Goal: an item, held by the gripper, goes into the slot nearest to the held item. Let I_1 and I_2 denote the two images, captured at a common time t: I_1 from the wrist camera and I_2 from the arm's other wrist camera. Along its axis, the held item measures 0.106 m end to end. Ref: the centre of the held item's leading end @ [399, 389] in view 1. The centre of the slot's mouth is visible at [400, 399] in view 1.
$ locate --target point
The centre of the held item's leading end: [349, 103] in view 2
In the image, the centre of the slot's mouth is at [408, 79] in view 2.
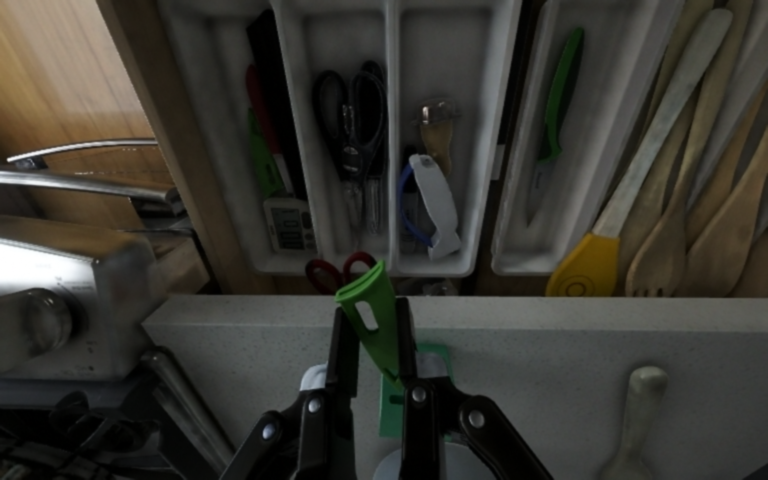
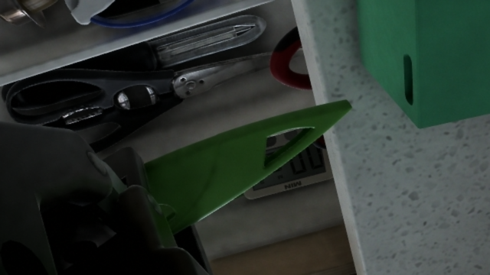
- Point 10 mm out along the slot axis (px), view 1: [401, 391]
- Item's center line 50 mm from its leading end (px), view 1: [386, 343]
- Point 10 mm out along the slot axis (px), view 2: [374, 87]
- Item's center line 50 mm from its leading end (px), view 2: [194, 179]
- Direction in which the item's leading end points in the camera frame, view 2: [0.89, -0.44, -0.09]
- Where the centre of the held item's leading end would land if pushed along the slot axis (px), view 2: [413, 89]
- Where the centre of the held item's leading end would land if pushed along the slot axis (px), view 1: [397, 404]

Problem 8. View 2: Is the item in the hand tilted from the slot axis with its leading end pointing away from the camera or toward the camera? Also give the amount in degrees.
Toward, 3°

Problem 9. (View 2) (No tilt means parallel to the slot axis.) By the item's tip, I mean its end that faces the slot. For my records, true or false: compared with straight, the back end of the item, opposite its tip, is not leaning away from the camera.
False

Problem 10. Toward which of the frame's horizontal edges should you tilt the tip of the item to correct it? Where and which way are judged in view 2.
Toward the bottom edge

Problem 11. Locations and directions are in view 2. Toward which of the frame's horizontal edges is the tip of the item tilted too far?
Toward the top edge

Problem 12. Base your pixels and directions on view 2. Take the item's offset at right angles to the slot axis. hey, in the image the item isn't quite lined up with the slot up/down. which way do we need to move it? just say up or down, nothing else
up

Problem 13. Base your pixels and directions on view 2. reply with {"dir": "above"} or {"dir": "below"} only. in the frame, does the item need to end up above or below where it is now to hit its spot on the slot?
{"dir": "above"}

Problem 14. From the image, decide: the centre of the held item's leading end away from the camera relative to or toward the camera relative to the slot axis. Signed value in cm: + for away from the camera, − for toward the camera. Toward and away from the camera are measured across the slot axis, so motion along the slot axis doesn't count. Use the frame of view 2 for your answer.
-0.21
